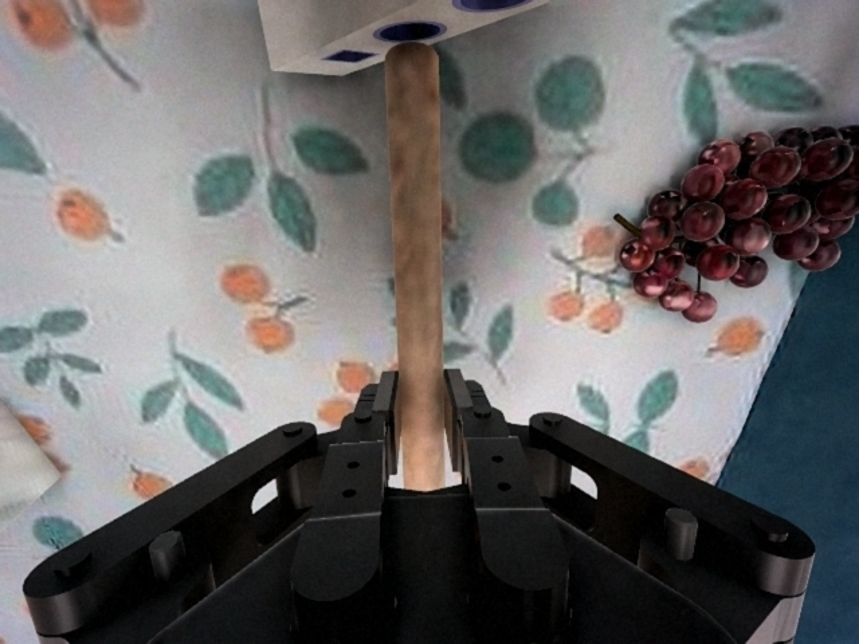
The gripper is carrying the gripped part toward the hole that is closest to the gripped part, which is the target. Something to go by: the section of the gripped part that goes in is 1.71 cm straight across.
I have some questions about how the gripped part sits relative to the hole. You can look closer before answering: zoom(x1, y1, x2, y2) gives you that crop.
zoom(230, 0, 550, 320)
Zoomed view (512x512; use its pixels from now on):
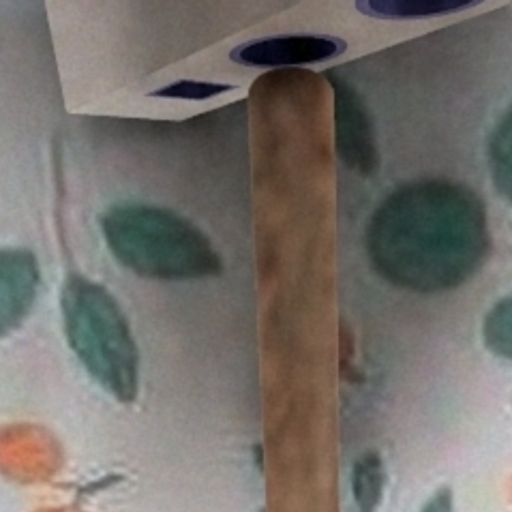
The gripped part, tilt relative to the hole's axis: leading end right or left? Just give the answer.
Right
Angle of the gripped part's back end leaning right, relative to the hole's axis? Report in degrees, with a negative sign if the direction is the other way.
-3
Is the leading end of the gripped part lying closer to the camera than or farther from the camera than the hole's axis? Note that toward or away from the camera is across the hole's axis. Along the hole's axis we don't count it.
Farther
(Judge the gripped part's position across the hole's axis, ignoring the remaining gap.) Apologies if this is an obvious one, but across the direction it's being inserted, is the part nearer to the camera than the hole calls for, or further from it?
further
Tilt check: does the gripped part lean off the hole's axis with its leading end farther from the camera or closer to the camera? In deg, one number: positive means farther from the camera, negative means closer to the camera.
8
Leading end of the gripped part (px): (290, 73)
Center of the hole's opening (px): (288, 52)
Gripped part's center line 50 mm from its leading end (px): (298, 336)
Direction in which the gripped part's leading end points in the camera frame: [-0.02, -0.97, -0.25]
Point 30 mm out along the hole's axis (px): (301, 227)
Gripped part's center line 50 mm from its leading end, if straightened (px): (310, 334)
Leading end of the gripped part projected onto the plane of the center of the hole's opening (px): (289, 60)
